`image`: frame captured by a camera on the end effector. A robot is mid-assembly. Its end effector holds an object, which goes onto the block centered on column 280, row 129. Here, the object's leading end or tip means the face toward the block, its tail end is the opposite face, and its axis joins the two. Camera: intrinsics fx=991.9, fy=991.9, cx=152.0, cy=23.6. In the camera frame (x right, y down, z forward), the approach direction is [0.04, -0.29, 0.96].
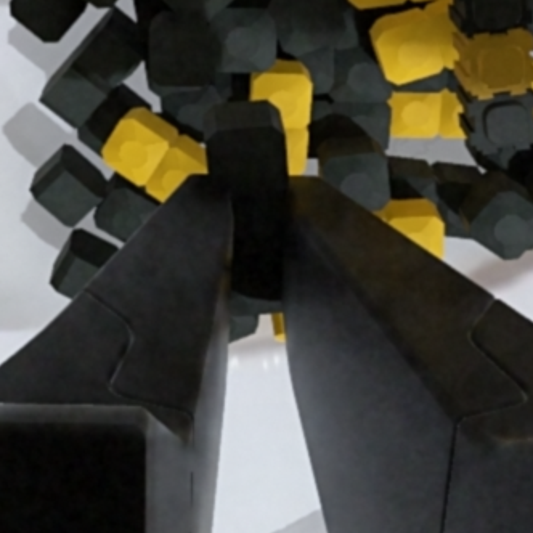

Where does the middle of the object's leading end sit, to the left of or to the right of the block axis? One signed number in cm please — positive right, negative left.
-0.50

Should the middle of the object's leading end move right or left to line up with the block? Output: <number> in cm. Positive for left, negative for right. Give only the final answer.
-0.50

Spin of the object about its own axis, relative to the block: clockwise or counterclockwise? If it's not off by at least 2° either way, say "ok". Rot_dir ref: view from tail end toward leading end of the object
Counterclockwise

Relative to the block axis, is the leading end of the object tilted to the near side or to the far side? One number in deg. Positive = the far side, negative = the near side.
-4

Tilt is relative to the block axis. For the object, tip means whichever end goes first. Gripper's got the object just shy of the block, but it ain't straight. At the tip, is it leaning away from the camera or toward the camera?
Toward

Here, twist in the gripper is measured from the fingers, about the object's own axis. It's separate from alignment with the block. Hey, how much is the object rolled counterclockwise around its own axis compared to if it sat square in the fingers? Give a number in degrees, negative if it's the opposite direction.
+7

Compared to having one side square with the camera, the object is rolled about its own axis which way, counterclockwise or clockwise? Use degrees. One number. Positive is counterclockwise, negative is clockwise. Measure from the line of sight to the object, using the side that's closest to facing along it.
-3

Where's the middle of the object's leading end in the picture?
[248, 193]

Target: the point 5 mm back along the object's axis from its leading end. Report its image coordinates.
[251, 217]

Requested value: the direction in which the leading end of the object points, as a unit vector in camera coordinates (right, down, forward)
[0.02, -0.35, 0.94]

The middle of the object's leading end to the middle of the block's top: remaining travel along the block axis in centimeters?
1.69 cm

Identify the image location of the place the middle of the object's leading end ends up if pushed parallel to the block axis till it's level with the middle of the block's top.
[241, 134]

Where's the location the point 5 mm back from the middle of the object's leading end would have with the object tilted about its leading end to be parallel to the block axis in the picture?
[250, 215]

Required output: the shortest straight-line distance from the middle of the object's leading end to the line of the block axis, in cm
0.50 cm
